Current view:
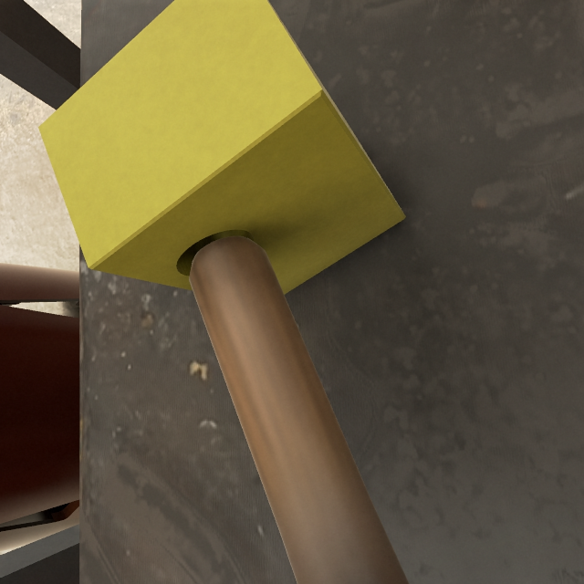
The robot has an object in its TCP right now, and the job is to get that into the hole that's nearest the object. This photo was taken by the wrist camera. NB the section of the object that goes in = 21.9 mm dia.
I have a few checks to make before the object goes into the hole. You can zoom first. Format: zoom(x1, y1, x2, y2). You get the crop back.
zoom(70, 200, 430, 560)
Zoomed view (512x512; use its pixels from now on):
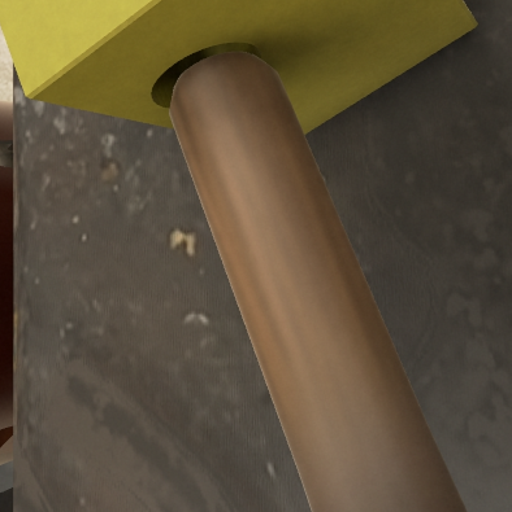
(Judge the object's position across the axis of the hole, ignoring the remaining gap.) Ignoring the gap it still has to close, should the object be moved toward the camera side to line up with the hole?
No
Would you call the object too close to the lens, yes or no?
Yes
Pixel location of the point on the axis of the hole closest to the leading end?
[210, 82]
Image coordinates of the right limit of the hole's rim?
[261, 53]
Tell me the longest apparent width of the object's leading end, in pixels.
96 px
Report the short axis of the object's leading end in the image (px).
47 px
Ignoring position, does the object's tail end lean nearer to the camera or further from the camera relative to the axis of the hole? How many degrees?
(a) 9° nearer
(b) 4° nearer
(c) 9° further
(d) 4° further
b
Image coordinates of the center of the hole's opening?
[207, 77]
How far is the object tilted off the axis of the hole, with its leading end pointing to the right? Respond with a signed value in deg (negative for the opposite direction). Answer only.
3
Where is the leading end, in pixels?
[217, 76]
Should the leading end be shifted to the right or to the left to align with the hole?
Left
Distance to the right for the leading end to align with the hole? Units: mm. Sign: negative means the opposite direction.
-1.8
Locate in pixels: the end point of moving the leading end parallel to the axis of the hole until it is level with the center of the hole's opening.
[215, 70]
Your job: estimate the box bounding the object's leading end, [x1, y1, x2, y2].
[170, 47, 262, 102]
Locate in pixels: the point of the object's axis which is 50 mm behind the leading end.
[314, 324]
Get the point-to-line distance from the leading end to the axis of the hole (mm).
2.2 mm
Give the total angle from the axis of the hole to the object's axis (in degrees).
5°
